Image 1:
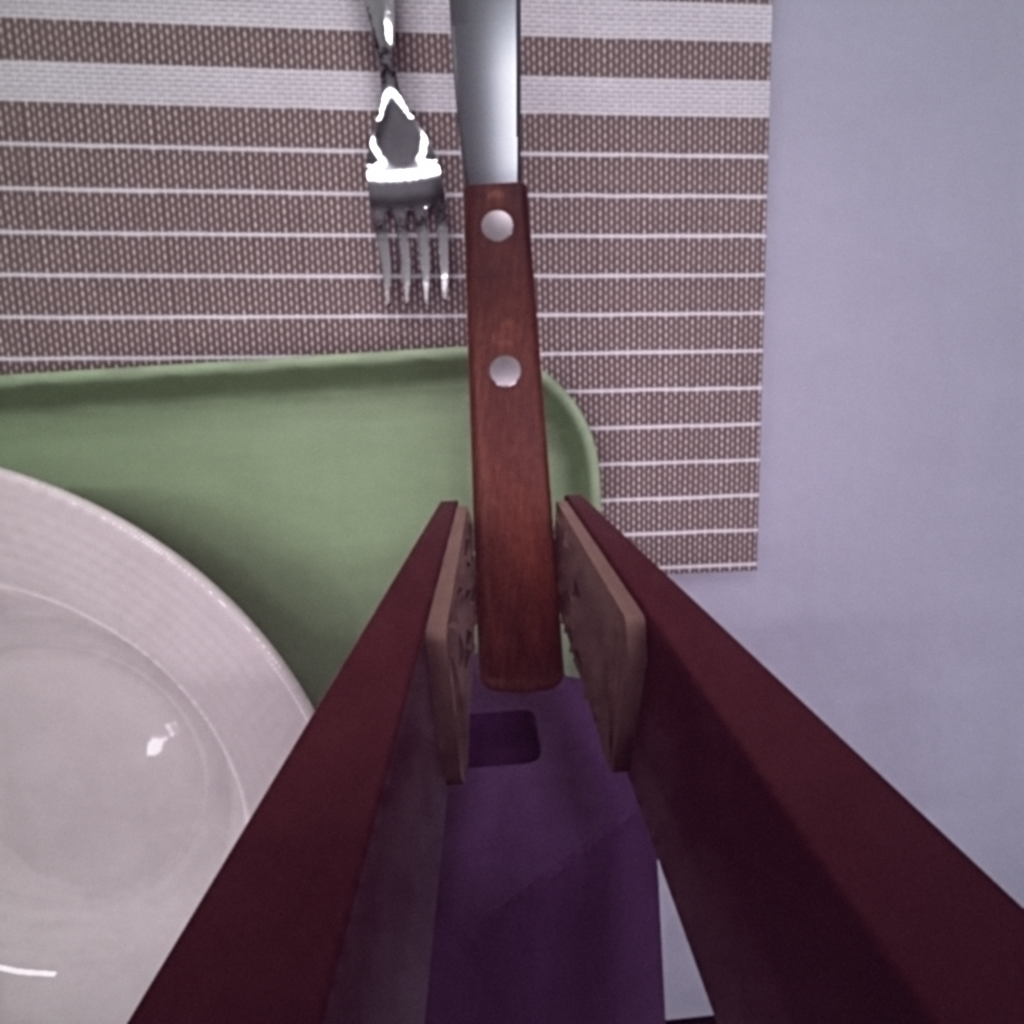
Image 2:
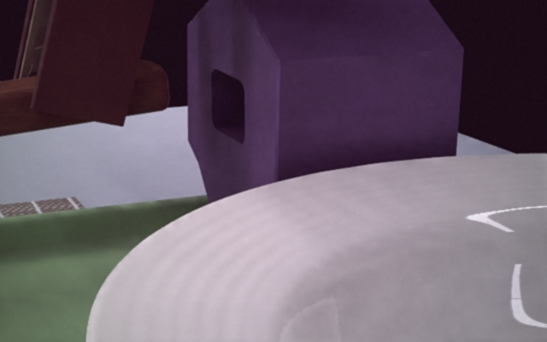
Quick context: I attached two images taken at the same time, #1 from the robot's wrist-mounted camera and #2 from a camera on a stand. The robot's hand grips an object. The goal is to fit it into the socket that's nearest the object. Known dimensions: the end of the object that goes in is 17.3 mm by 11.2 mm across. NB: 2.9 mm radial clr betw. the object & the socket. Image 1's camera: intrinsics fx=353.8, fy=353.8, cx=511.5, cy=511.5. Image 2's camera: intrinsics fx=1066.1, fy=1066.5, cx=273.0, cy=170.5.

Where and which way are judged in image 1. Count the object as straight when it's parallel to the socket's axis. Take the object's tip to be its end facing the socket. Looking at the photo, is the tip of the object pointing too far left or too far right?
It's pointing too far left.
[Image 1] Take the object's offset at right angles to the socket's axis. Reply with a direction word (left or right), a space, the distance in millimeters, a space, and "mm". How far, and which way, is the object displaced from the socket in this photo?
right 8.2 mm
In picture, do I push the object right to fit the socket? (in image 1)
No
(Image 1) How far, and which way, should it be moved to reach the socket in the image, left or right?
8.2 mm left
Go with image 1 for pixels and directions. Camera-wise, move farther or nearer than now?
Farther
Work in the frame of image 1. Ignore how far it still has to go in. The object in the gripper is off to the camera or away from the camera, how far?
To the camera, 6.2 mm.
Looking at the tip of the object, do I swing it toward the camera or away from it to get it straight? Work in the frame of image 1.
Away
